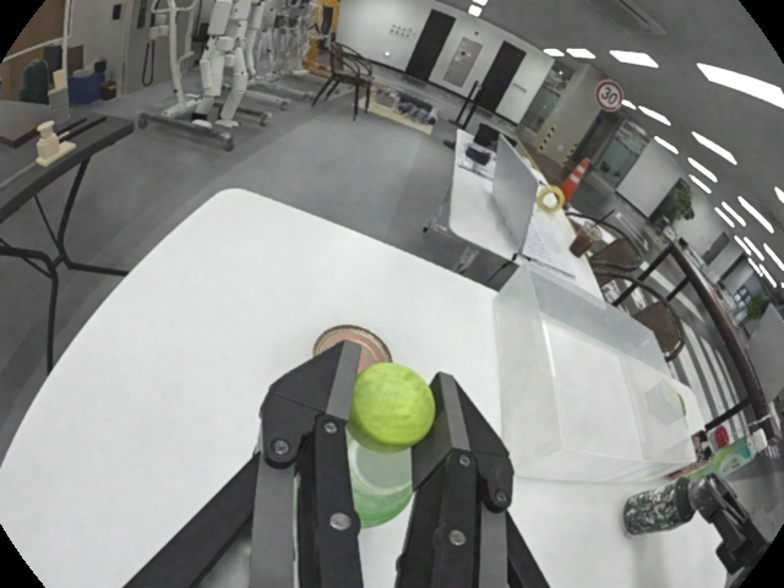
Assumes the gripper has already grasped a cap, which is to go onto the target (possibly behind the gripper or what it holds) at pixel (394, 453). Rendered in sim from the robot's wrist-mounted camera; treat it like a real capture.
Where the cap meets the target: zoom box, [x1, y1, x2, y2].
[290, 350, 490, 550]
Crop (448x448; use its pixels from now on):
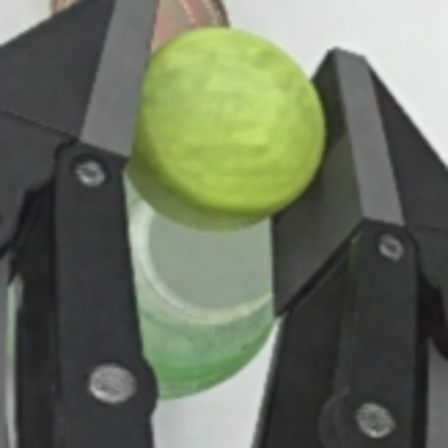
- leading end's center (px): [210, 138]
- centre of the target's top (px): [233, 232]
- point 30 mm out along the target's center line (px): [307, 183]
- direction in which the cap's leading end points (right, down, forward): [-0.33, 0.62, 0.71]
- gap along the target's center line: 18.0 mm
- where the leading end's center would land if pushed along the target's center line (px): [178, 172]
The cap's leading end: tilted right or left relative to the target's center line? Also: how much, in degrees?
right, 1°
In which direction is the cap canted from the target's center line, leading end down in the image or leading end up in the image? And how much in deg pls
up, 2°
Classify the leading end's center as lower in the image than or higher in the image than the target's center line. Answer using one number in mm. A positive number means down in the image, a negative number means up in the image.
-10.2
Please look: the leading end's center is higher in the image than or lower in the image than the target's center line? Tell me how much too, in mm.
higher, 10.2 mm
